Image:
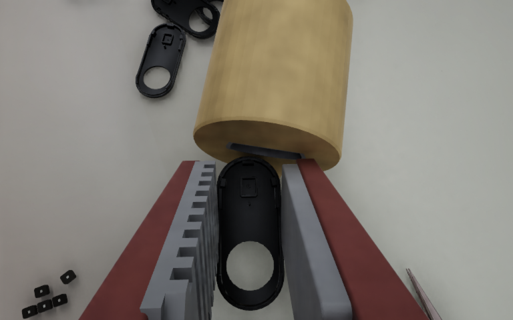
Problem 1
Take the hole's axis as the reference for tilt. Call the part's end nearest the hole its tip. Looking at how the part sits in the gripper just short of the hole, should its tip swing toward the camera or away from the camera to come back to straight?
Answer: Its tip should swing 3° away from the camera.
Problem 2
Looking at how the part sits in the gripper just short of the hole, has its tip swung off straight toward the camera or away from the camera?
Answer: Its tip has swung 3° toward the camera.
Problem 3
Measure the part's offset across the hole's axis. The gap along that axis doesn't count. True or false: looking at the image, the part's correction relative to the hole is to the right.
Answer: True
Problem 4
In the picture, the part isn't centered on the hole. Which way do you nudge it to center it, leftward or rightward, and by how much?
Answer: Rightward, 3.7 mm
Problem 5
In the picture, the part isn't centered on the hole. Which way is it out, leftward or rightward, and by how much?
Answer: Leftward, 3.7 mm
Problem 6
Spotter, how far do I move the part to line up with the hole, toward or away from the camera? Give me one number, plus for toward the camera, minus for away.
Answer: +3.9 mm
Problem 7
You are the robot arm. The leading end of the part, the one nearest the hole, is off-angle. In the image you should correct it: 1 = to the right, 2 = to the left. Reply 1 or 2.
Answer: 1
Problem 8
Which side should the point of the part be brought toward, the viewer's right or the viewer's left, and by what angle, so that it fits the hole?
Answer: The viewer's right, 10°
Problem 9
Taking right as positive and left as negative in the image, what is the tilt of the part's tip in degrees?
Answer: -10°
